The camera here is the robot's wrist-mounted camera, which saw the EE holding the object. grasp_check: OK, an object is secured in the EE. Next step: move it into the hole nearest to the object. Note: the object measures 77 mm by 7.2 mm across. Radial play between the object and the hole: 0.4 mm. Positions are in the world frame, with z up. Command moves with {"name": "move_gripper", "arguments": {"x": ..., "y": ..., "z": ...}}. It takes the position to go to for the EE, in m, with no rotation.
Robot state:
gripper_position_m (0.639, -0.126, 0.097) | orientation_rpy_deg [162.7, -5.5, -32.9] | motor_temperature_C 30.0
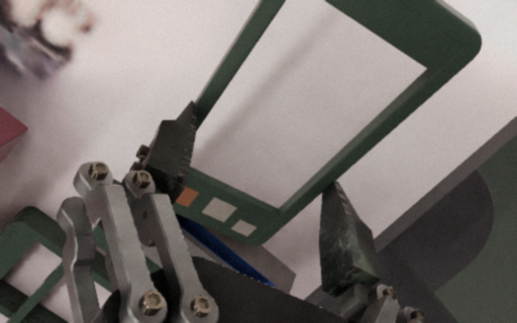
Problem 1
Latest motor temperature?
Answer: 30.0 C
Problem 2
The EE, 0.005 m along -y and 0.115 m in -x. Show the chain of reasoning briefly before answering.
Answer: Now at (0.639, -0.126, 0.097)
Move by (-0.115, -0.005, 0.000)
x: 0.639 - 0.115 = 0.524
y: -0.126 - 0.005 = -0.131
z: 0.097 + 0.000 = 0.097
So: {"name": "move_gripper", "arguments": {"x": 0.524, "y": -0.131, "z": 0.097}}
